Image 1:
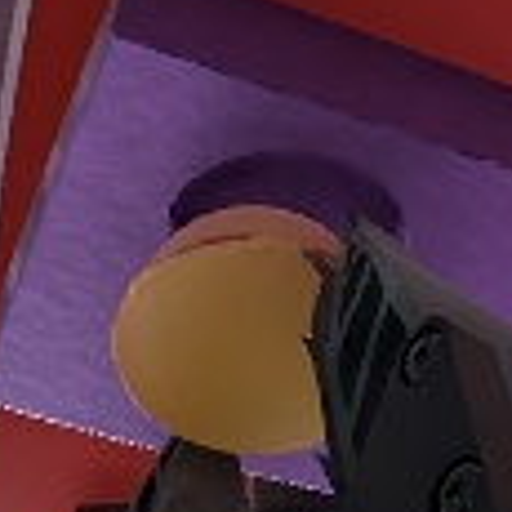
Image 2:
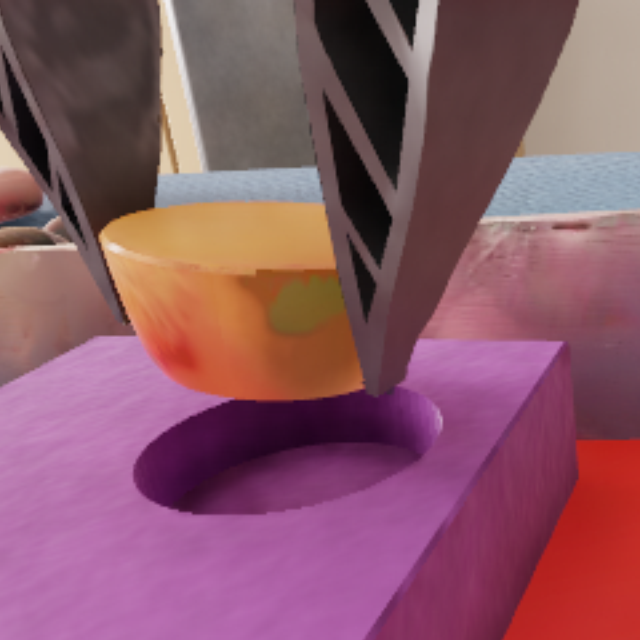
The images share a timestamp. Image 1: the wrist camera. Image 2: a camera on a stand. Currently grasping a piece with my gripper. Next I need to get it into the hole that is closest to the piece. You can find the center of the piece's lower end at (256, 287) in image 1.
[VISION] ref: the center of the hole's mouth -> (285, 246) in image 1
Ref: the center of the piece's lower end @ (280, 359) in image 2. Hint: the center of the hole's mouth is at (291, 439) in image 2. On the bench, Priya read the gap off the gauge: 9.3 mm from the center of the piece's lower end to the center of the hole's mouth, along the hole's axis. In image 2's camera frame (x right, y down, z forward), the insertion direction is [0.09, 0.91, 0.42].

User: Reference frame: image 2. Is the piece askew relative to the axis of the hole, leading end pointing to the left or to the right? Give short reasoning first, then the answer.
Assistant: Leading end at (280, 359)
10 mm back along its center line: (278, 283)
If it were straight, that would be at (265, 284)
The difference has a component of 13.3 px to the right
At about 8.26 px/mm, that's 13.3 / 8.26 = 1.6 mm
Its back end leans asin(1.6 / 10) = 9° that way, so its leading end points to the left
Answer: Left

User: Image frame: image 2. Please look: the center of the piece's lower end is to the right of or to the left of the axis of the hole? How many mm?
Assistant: 0.7 mm right

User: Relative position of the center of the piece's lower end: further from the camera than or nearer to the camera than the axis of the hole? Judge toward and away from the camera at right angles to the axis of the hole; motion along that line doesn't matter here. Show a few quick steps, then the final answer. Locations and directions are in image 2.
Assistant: Image 2: leading end at (280, 359), hole at (291, 439)
Image 1: leading end at (256, 287), hole at (285, 246)
Let g be the gap along the axis, d the offset away from image 2's camera, and s the offset to the right in image 2
s ≈ 0.7 mm
In image 2 it looks 10.3 mm out along the axis: 0.92 g + 0.4 d = 10.3
In image 1 it looks -4.4 mm across the axis (right is positive): -0.98 d - 0.18 s = -4.4
Solving: g = 9.3 mm, d = 4.4 mm
Answer: Further
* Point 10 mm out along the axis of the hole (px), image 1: (285, 290)
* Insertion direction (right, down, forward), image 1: [-0.05, -0.55, 0.83]
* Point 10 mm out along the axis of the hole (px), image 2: (276, 366)
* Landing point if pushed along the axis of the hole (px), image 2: (294, 425)
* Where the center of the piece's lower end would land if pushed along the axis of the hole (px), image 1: (257, 246)
